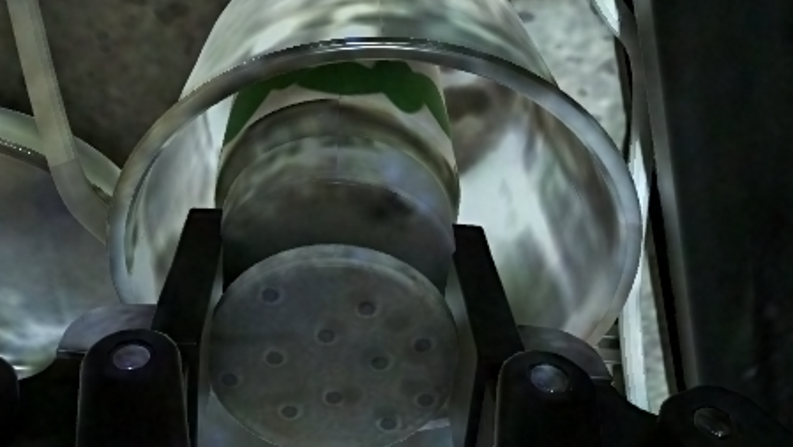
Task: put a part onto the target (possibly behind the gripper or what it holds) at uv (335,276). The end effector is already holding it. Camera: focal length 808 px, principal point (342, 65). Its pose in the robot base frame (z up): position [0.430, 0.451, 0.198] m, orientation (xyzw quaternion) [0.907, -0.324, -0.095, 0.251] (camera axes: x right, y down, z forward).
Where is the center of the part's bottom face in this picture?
(332, 343)

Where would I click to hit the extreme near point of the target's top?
(337, 179)

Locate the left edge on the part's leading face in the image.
(208, 340)

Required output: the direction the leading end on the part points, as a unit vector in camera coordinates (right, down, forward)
[0.00, -0.40, 0.91]

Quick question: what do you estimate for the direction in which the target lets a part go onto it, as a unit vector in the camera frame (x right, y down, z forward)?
[0.01, -0.52, 0.86]

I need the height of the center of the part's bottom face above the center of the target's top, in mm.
11 mm

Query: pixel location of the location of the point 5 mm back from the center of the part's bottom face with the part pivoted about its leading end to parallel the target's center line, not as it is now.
(331, 369)

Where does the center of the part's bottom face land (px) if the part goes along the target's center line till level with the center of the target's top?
(333, 288)

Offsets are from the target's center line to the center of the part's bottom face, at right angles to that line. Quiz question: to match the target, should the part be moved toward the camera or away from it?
Toward it

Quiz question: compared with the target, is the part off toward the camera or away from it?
Away from it

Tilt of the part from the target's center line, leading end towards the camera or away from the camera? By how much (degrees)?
away, 7°

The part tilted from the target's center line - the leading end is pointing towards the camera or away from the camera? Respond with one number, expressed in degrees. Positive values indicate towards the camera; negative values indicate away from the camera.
-7

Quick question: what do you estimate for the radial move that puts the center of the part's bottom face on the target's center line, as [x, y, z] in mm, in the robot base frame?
[2.1, 2.1, 0.0]

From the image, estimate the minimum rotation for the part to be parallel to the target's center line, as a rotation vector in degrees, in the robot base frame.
[5, -5, 0]

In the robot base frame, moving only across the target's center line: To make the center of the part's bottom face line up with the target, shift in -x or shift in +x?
+x

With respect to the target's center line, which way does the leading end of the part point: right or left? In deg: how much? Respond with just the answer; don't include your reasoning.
0°

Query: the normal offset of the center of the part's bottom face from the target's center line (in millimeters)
3 mm
